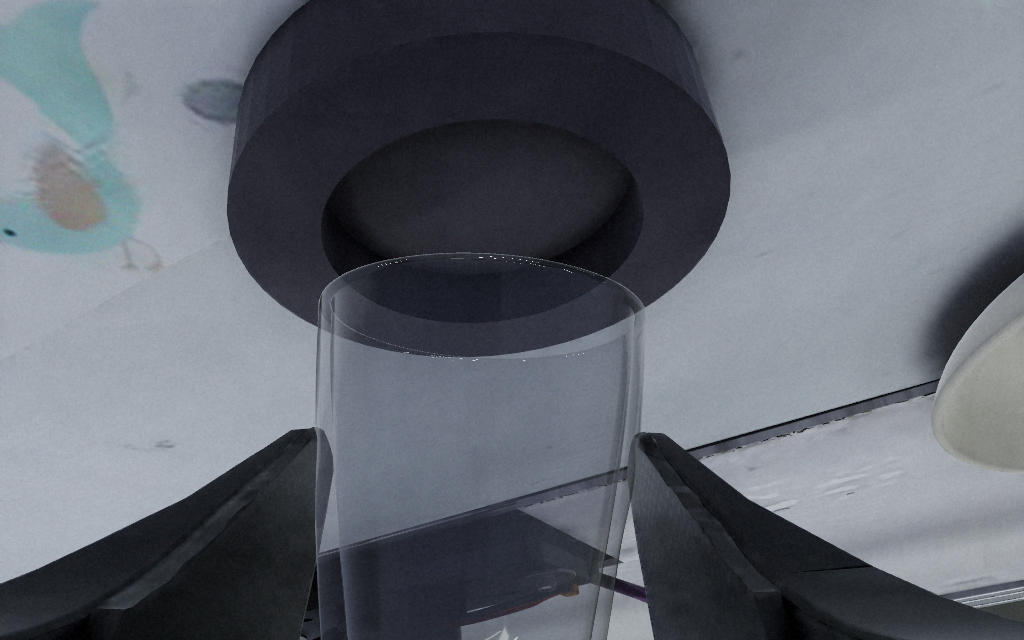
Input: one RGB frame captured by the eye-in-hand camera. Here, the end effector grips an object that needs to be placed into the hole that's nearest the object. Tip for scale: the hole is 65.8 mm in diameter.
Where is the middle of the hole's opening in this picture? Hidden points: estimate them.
(484,237)
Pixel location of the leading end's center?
(483,315)
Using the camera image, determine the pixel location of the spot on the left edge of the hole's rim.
(324,251)
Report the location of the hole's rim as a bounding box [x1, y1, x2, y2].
[320, 119, 643, 323]
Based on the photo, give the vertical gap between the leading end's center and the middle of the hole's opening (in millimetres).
18 mm
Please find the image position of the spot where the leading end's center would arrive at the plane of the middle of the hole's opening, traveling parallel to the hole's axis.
(477,241)
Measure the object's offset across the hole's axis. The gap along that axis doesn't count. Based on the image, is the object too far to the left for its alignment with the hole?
Yes
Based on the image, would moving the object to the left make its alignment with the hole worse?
Yes
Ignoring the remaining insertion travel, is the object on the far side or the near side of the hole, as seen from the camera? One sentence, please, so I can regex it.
It is on the far side.
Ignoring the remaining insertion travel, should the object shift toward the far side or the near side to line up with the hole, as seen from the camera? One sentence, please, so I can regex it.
It should shift toward the near side.
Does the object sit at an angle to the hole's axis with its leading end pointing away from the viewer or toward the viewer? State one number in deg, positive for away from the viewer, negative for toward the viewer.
-13
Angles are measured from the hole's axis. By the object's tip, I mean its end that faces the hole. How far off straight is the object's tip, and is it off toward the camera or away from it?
13°, toward the camera
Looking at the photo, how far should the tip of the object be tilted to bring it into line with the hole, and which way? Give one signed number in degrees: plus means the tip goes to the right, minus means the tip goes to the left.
-7°
